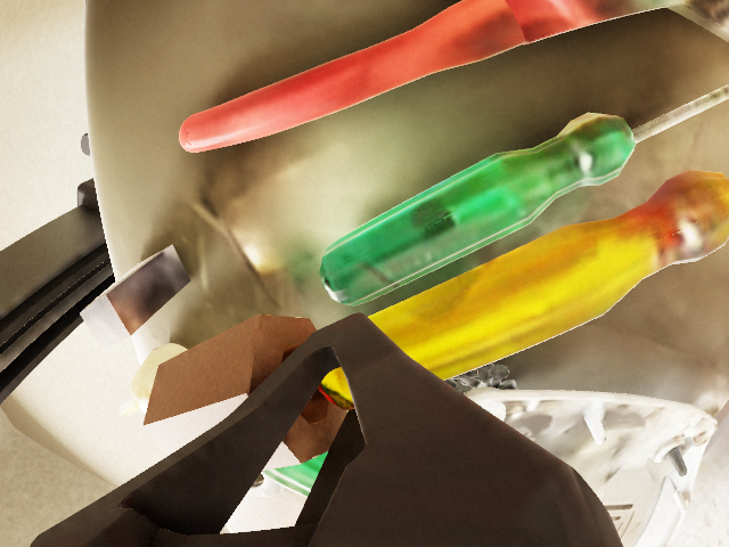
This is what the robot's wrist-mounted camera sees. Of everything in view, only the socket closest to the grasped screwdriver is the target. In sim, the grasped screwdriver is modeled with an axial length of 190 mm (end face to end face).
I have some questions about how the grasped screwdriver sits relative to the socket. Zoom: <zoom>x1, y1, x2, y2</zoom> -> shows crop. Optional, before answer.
<zoom>200, 187, 560, 547</zoom>
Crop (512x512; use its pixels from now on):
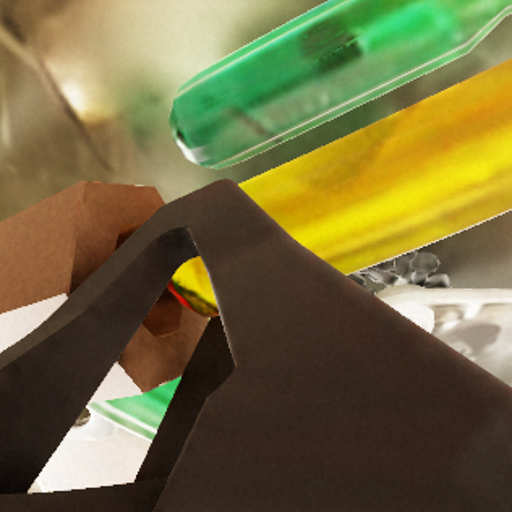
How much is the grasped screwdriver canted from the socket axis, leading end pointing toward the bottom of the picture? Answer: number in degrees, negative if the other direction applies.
-0.2
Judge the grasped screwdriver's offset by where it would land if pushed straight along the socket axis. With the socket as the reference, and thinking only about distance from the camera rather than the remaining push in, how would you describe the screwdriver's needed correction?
Closer to the camera
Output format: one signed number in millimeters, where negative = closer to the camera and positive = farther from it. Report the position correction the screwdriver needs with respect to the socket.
-6.1
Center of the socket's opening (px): [150, 278]
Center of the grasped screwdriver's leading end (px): [177, 272]
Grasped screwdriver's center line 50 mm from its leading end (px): [438, 171]
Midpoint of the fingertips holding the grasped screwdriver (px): [229, 243]
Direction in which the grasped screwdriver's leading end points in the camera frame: [-0.84, 0.40, 0.37]
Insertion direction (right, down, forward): [-0.84, 0.41, 0.36]
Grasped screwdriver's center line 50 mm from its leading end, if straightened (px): [438, 169]
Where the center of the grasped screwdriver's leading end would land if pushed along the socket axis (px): [168, 275]
